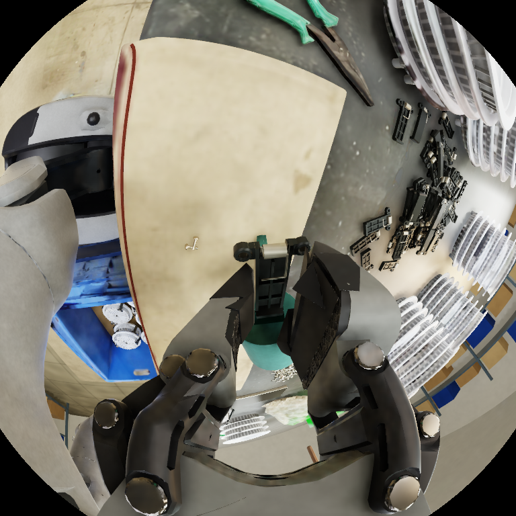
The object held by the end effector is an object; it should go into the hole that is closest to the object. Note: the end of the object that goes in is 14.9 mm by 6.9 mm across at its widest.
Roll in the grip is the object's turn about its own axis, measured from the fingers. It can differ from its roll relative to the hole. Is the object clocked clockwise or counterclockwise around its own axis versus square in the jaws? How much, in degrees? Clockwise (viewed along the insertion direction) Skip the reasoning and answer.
12° counterclockwise
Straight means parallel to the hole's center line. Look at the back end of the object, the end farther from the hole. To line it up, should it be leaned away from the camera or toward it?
Away
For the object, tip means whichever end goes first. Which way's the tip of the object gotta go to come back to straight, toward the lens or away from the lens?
Toward
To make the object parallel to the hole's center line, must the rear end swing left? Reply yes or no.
yes
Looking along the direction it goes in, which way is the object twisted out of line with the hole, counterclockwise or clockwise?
It's twisted 7° counterclockwise out of line.
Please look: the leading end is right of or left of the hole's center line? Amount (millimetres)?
2 mm right
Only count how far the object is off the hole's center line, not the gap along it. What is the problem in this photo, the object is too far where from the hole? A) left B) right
B
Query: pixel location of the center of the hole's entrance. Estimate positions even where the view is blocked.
(265, 314)
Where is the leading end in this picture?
(268, 311)
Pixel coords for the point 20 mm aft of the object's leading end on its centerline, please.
(270, 290)
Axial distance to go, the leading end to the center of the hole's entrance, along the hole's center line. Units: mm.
4 mm
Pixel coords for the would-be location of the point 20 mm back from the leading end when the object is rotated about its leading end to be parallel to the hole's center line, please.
(263, 288)
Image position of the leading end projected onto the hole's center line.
(265, 310)
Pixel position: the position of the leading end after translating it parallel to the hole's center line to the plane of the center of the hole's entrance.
(269, 315)
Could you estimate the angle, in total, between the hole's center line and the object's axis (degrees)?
11
